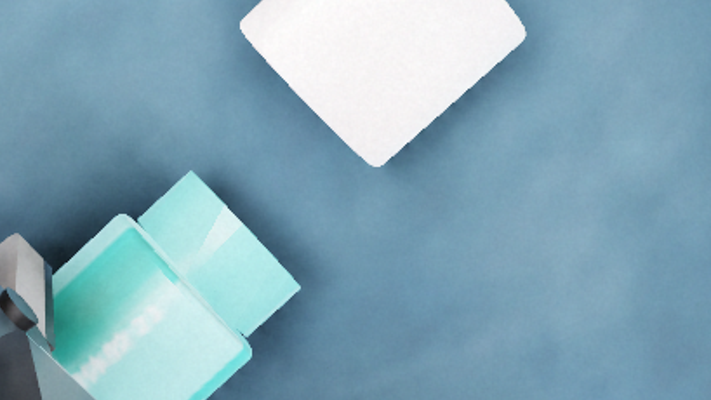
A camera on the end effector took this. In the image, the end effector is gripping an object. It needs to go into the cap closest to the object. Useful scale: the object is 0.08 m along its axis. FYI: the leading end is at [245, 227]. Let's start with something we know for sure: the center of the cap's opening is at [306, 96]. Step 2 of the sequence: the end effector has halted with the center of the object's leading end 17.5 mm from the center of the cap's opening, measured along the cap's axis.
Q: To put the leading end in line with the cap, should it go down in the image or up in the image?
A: Up
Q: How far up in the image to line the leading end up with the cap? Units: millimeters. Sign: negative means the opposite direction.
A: 7.3
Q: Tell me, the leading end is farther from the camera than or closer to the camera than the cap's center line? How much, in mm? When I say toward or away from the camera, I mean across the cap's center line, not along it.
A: Hard to tell from this view: probably between 3.0 mm closer and 16.0 mm farther. I'd look again from closer, or from another side.
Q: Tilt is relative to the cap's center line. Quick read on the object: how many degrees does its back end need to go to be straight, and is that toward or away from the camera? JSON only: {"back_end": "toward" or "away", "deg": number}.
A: {"back_end": "away", "deg": 9}
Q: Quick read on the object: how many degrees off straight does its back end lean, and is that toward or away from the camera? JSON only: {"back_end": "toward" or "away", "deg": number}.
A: {"back_end": "toward", "deg": 9}
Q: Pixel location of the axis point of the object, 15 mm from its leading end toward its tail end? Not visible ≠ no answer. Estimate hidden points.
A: [162, 304]
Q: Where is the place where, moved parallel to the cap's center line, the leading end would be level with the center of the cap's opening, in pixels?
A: [345, 137]
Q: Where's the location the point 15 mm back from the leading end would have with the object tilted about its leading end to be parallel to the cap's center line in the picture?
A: [163, 301]
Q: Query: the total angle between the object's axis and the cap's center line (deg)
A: 9
